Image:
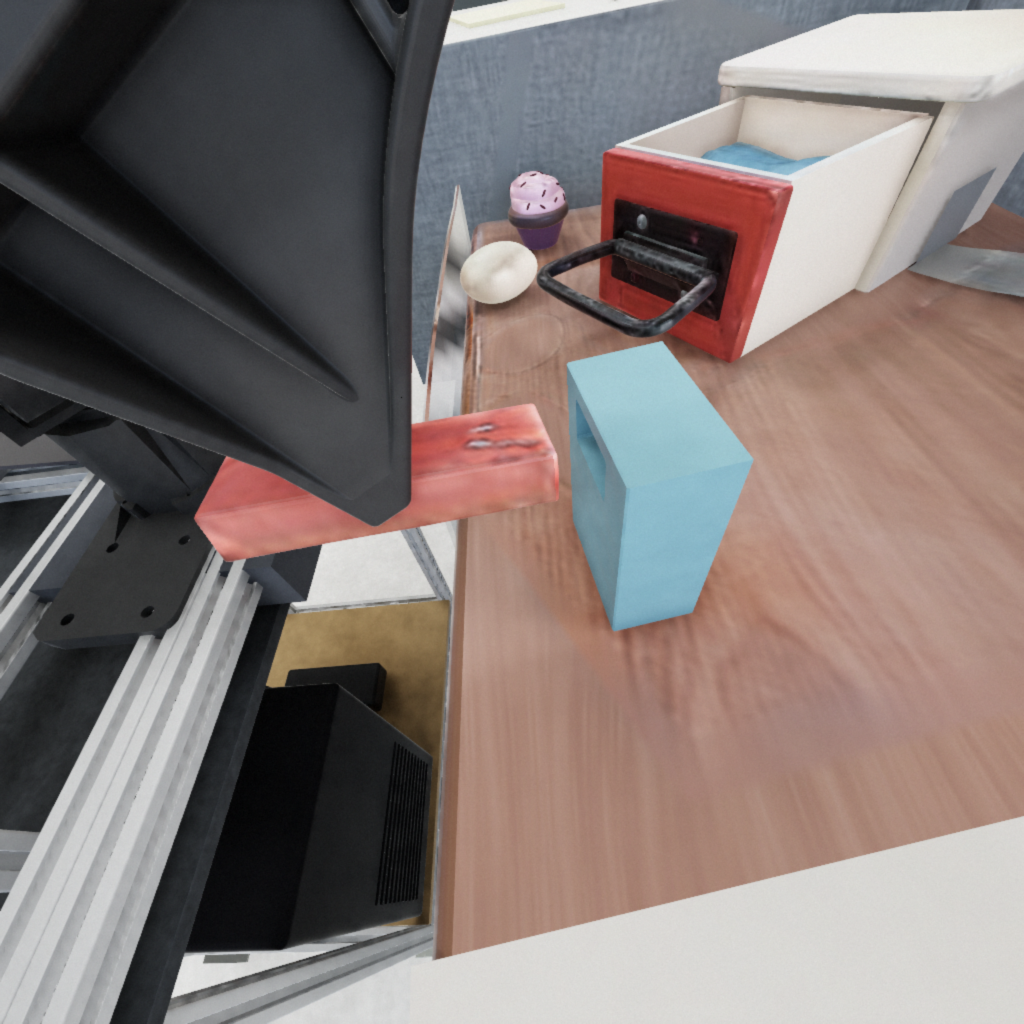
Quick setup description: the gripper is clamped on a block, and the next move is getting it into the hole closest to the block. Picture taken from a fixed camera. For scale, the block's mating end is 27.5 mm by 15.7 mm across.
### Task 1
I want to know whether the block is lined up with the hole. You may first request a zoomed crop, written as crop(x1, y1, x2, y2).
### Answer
crop(110, 160, 710, 760)
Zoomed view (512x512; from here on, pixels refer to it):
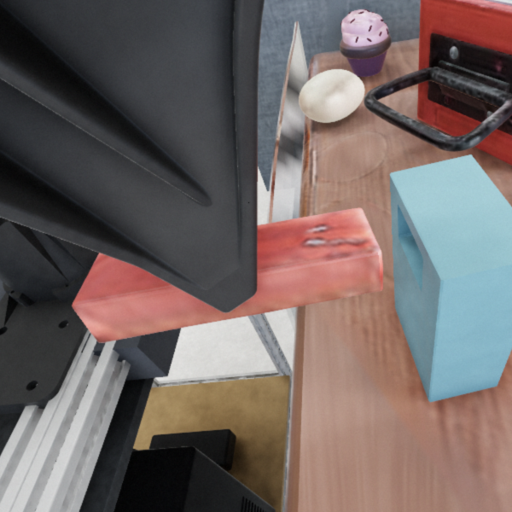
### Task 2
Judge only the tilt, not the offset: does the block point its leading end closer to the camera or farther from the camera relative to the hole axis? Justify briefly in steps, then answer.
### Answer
If it were straight, the block would be seen about 83° from end-on
It's seen about 80° from end-on
Its back end leans 83 - 80 = 3° closer to the camera, so its leading end points farther from the camera
Final answer: Farther
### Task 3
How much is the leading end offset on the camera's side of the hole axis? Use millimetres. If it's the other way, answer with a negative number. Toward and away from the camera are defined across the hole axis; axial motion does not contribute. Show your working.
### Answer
Leading end at (373, 247), hole at (409, 246)
Gap along the axis ≈ 13.7 mm
Pushed straight in, it lands at (414, 237)
Its miss has a component of 6.9 px closer to the camera
Scale that way ≈ 0.67 px/mm
Offset = 6.9 / 0.67 = 10.3 mm
Final answer: 10.3
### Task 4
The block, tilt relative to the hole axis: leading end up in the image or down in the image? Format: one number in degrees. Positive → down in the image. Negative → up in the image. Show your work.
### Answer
Leading end at (373, 247)
50 mm back along its center line: (217, 274)
If it were straight, that would be at (220, 282)
The difference has a component of 8.1 px up in the image
At about 3.19 px/mm, that's 8.1 / 3.19 = 2.5 mm
Its back end leans asin(2.5 / 50) = 3° that way, so its leading end points down in the image
Final answer: 3
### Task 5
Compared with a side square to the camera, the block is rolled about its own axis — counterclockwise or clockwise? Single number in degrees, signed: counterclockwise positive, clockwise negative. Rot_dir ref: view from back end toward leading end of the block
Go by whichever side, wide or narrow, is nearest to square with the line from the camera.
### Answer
-35
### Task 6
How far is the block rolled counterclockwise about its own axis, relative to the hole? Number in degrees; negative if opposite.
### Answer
9
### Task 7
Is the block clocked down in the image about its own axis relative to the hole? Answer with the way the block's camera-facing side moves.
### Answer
No
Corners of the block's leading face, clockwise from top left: (362, 205), (383, 250), (384, 292), (365, 244)
